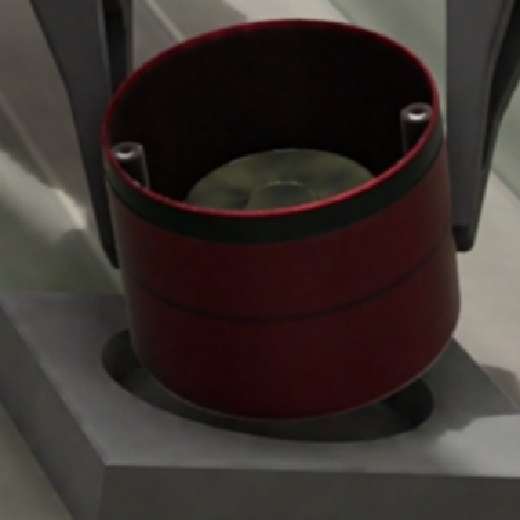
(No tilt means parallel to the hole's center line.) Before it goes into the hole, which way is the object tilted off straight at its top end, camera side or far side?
Camera side
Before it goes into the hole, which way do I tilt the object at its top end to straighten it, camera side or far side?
Far side
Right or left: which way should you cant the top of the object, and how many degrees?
Right, 13 degrees
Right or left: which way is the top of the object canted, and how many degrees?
Left, 13 degrees
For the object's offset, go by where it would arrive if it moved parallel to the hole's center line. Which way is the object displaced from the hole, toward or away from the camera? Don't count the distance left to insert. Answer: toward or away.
toward
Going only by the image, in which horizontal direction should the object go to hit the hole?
Leftward
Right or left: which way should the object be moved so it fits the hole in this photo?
left
